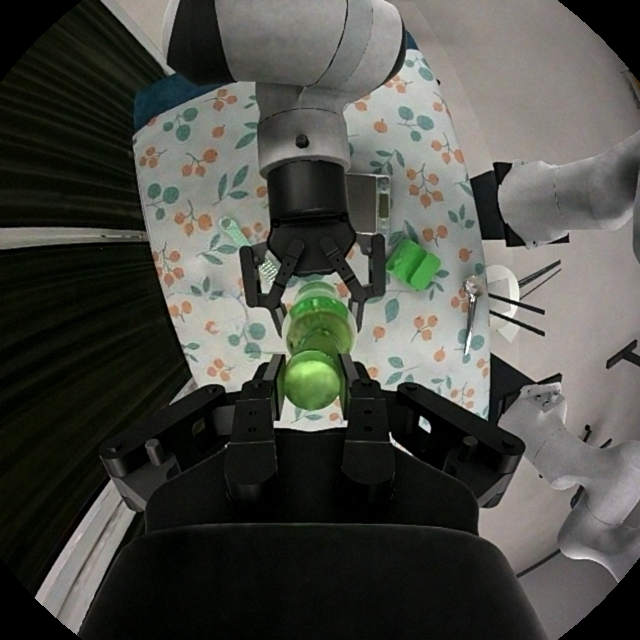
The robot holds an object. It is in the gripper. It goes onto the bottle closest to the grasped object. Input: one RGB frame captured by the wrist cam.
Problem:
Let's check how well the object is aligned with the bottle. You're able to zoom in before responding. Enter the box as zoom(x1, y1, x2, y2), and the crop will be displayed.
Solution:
zoom(250, 310, 350, 410)
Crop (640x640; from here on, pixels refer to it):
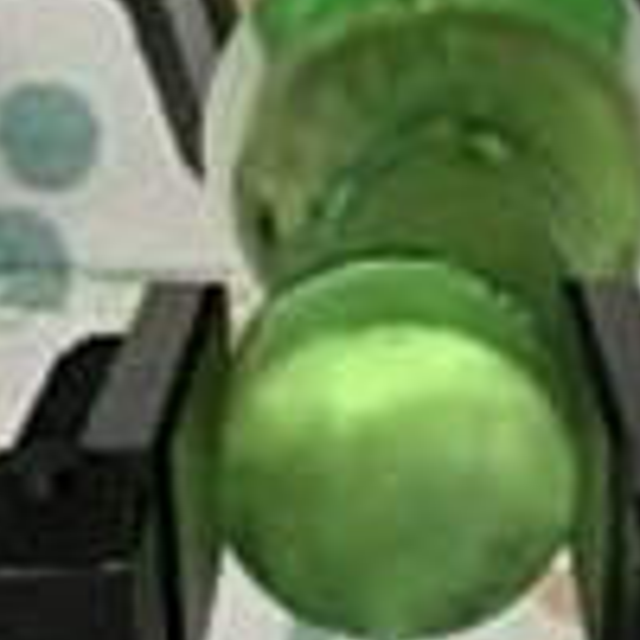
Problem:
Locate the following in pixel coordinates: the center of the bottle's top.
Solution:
[456, 321]
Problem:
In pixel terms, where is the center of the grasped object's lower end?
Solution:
[395, 406]
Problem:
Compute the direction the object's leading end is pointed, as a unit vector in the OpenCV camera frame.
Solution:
[-0.03, -0.24, 0.97]
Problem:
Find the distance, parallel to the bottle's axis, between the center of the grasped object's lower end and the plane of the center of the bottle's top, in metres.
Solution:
0.0196 m
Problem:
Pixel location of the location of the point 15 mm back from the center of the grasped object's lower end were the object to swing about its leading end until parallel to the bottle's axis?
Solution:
[392, 484]
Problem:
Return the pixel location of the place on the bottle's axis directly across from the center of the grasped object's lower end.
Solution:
[461, 405]
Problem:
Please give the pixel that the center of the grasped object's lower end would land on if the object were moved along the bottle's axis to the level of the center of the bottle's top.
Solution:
[398, 322]
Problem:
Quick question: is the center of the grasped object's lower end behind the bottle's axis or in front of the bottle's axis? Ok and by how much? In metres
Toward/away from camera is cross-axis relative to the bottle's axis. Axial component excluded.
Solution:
behind, 0.0001 m
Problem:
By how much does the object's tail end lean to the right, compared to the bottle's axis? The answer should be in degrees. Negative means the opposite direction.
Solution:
1
